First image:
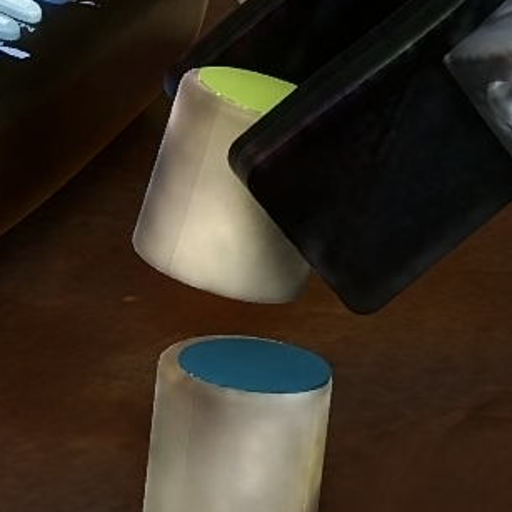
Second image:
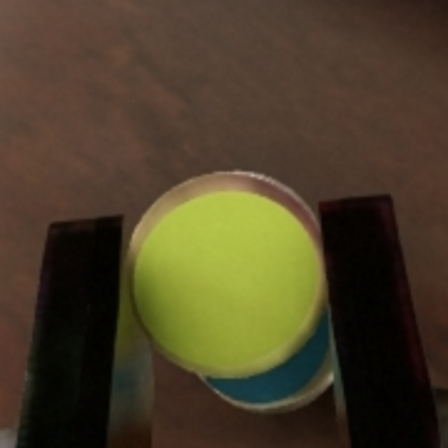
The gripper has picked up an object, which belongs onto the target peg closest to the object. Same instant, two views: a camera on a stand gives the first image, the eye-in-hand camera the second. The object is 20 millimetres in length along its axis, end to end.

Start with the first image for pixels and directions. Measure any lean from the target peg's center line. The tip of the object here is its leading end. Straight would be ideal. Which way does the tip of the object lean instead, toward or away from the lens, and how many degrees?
Toward the lens, 3°

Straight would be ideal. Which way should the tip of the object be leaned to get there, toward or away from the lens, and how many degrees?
Away from the lens, 3°

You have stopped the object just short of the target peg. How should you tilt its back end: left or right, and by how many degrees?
Left, 11°

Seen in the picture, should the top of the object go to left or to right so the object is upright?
left

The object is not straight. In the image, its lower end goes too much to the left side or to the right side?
left

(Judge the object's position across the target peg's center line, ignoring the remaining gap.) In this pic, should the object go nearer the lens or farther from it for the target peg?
Farther

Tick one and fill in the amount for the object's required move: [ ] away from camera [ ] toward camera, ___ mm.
Away from camera, 3 mm

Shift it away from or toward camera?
Away

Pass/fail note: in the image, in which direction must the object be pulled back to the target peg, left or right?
Right

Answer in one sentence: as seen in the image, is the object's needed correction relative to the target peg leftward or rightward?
Its needed correction is rightward.

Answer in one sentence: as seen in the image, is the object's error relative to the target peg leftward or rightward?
Its error is leftward.
